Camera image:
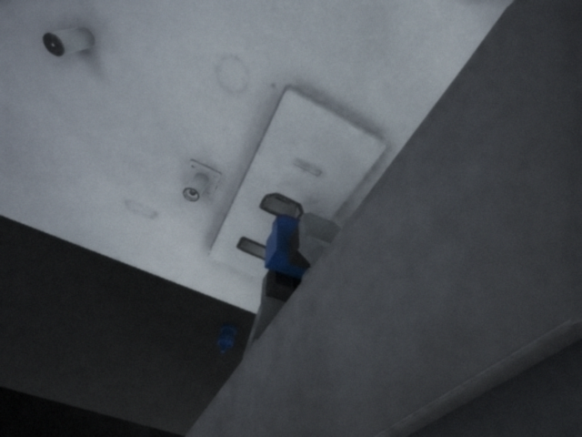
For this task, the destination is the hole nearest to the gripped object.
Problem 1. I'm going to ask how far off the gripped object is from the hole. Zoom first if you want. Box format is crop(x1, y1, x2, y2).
crop(230, 150, 360, 280)
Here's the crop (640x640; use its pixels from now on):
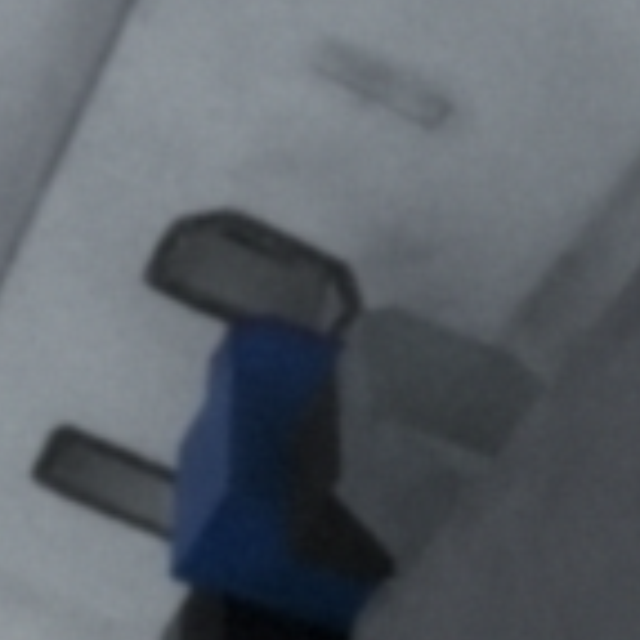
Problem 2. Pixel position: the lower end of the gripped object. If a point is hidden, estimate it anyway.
(308, 362)
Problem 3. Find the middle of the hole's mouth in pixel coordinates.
(261, 282)
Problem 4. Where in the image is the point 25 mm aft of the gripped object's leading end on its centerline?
(311, 556)
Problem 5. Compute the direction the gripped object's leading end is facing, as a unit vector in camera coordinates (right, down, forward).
[-0.01, -0.65, 0.76]
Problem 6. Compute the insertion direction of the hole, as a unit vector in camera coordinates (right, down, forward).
[0.12, -0.61, 0.78]
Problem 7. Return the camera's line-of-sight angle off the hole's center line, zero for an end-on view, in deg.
37°
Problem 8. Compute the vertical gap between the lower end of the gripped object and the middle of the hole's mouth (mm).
17 mm
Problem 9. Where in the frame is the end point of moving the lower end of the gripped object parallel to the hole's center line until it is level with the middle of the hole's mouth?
(325, 264)
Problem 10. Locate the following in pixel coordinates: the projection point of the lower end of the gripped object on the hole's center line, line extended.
(239, 380)
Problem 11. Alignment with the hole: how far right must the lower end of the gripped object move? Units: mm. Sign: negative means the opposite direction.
-6
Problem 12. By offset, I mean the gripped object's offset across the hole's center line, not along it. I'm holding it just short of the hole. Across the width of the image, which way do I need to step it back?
To the left.
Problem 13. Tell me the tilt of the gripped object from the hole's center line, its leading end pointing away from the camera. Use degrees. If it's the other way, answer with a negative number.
-1
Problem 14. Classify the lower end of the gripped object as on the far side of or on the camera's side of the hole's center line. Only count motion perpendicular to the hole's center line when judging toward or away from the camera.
Camera's side
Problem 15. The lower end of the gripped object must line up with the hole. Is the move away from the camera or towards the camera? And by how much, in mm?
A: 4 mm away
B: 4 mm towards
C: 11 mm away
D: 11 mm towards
A
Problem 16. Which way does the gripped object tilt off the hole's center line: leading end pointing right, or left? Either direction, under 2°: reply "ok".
Left
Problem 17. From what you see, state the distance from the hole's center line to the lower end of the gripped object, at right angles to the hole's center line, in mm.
8 mm
